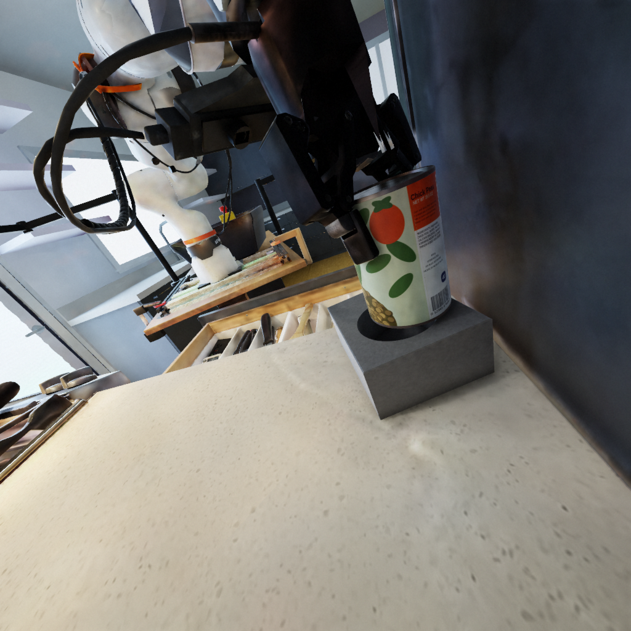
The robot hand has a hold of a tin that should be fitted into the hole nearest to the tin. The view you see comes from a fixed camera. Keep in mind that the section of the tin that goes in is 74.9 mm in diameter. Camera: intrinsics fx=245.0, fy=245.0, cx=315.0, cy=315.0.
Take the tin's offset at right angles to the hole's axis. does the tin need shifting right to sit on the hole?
no
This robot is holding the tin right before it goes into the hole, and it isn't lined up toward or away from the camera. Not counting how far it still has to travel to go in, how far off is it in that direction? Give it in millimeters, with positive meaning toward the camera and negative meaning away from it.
-8.9 mm
